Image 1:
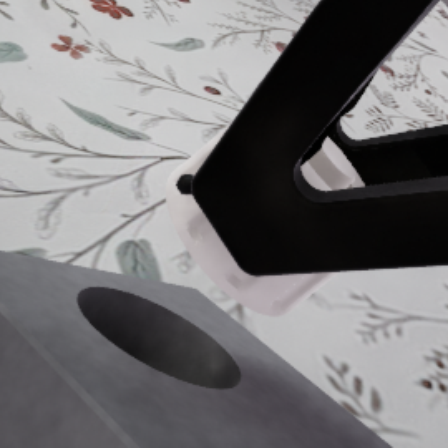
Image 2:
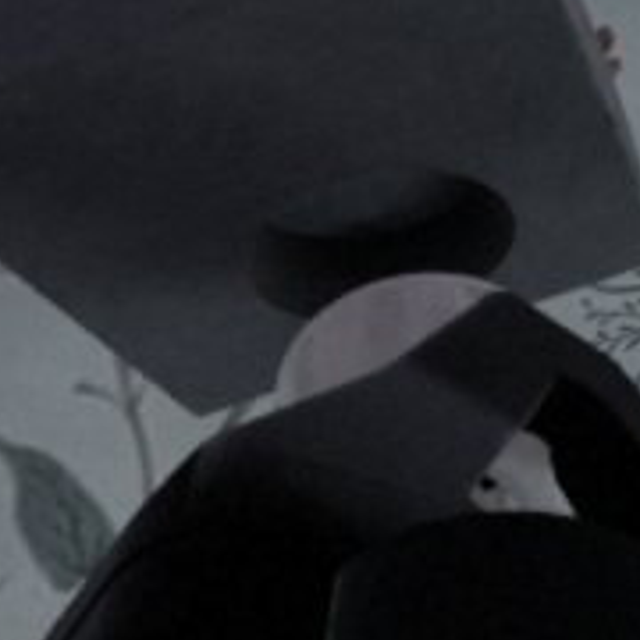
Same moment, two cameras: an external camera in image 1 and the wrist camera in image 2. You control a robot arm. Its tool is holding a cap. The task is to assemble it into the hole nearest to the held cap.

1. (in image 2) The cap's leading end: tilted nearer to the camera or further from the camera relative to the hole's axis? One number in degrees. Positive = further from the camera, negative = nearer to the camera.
25
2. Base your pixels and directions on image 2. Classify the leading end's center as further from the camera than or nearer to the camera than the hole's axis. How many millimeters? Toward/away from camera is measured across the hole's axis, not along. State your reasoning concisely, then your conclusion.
Image 2: leading end at (422, 393), hole at (382, 251)
Image 1: leading end at (235, 238), hole at (162, 335)
Let g be the gap along the axis, d the offset away from image 2's camera, and s the offset to the right in image 2
s ≈ 1.1 mm
In image 2 it looks 14.2 mm out along the axis: 0.85 g + 0.53 d = 14.2
In image 1 it looks 1.9 mm across the axis (right is positive): -0.65 d - 0.76 s = 1.9
Solving: g = 19.3 mm, d = -4.2 mm
So: Nearer, 4.2 mm
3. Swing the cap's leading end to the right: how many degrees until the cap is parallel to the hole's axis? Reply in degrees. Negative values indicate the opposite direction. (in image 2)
-2
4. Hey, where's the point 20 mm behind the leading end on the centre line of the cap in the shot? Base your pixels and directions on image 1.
(331, 160)
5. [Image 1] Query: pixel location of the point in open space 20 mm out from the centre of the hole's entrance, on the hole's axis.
(228, 226)
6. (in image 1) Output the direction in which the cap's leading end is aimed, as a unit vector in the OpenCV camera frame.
[-0.76, 0.62, 0.21]
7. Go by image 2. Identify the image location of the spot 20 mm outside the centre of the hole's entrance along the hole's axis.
(416, 420)
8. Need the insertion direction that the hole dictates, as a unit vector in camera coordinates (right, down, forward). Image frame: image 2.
[-0.21, -0.82, 0.53]
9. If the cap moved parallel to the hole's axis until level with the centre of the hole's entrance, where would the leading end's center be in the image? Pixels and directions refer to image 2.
(388, 228)
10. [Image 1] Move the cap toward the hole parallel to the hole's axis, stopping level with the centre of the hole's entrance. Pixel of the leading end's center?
(168, 348)
